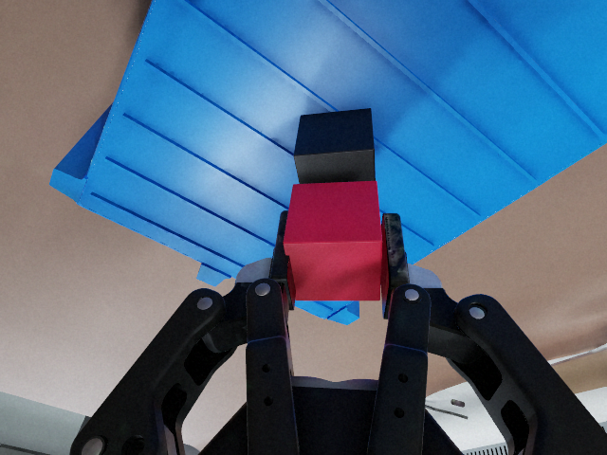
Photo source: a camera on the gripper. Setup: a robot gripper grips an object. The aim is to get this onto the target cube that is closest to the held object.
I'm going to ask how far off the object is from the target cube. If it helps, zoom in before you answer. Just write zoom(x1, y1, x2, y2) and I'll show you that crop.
zoom(220, 90, 410, 280)
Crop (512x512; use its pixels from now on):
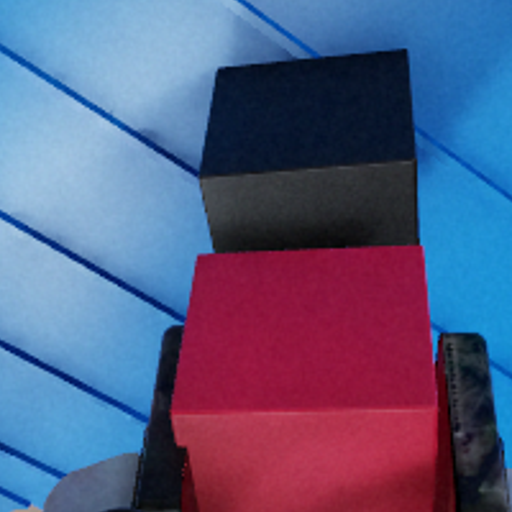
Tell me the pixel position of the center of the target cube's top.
(315, 253)
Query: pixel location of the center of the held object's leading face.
(314, 333)
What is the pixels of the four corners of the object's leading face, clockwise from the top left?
(196, 252), (423, 243), (420, 405), (222, 409)
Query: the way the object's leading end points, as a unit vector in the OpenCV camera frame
[0.08, -0.69, 0.72]
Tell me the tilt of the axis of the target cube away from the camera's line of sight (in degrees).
39
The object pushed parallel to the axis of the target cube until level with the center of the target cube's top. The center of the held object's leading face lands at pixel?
(316, 280)
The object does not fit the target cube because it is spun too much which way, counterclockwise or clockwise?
clockwise
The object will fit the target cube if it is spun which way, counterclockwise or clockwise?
counterclockwise
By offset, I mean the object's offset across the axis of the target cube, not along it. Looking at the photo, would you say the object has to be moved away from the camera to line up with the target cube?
No
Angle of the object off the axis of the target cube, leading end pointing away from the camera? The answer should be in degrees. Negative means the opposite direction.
2
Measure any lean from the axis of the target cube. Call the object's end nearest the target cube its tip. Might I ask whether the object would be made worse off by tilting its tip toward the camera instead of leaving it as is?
No
